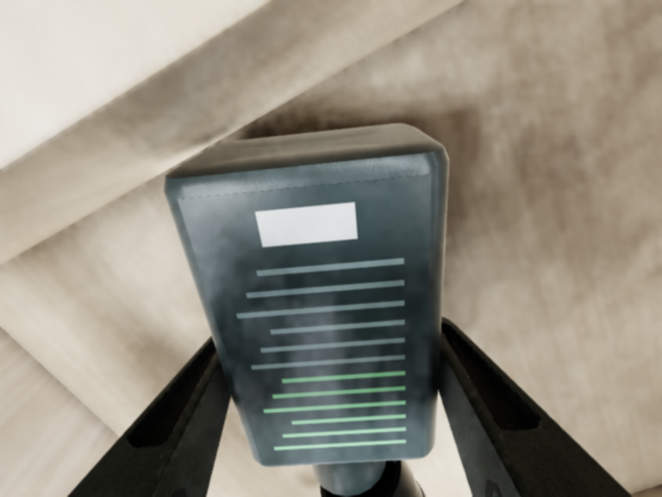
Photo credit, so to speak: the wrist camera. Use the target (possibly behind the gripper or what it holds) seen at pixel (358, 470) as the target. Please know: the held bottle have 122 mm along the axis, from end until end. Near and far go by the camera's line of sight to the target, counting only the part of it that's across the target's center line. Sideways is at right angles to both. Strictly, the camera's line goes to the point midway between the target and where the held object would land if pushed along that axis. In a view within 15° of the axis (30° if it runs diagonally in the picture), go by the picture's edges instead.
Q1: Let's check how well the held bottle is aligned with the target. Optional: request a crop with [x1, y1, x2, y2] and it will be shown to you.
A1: [120, 87, 530, 497]
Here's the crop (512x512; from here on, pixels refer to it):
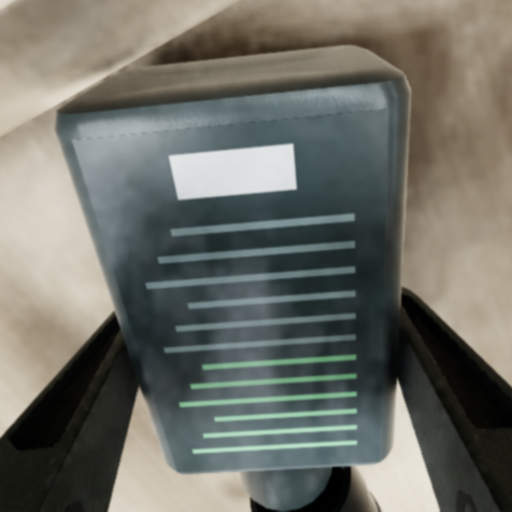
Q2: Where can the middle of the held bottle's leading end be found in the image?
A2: (284, 458)
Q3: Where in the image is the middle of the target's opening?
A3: (298, 478)
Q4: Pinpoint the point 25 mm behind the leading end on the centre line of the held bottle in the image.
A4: (277, 406)
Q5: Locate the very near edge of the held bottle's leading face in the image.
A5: (311, 502)
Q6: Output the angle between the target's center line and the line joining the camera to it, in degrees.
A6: 40
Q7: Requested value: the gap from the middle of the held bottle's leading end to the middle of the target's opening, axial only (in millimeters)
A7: 8.6
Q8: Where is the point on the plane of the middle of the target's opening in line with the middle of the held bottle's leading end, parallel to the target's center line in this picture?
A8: (295, 474)
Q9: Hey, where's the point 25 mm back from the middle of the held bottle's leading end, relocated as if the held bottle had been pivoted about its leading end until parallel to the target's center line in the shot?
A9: (247, 408)
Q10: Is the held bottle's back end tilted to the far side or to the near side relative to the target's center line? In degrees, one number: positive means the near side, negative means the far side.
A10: 14
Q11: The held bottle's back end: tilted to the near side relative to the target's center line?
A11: Yes
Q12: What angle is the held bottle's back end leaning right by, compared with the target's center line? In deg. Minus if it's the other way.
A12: 17
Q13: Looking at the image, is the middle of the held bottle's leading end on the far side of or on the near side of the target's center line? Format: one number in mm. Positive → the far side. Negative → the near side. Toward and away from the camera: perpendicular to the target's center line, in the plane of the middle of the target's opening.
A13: 1.8
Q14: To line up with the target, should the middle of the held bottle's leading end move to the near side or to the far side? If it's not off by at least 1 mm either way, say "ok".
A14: Near side
